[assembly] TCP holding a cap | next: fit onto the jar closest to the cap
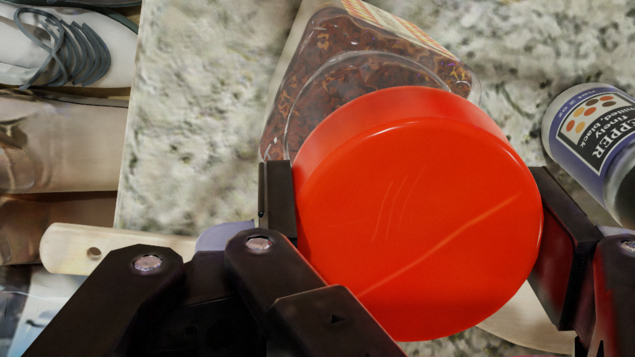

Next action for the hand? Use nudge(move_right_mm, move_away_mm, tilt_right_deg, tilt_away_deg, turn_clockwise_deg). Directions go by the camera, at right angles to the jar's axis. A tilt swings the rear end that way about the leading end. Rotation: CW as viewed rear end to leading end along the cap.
nudge(-2.3, -3.9, 0, -5, 0)

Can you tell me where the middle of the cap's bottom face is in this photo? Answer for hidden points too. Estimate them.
[401, 196]

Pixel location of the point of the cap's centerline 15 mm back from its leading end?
[411, 226]

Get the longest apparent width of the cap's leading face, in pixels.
233

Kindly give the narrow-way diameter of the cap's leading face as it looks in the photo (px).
205

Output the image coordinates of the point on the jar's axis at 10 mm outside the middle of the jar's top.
[385, 176]

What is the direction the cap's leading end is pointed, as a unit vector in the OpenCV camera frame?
[-0.05, -0.42, 0.91]

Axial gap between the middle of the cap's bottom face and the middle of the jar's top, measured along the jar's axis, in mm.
16 mm

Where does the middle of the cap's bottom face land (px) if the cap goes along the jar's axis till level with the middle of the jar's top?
[393, 174]
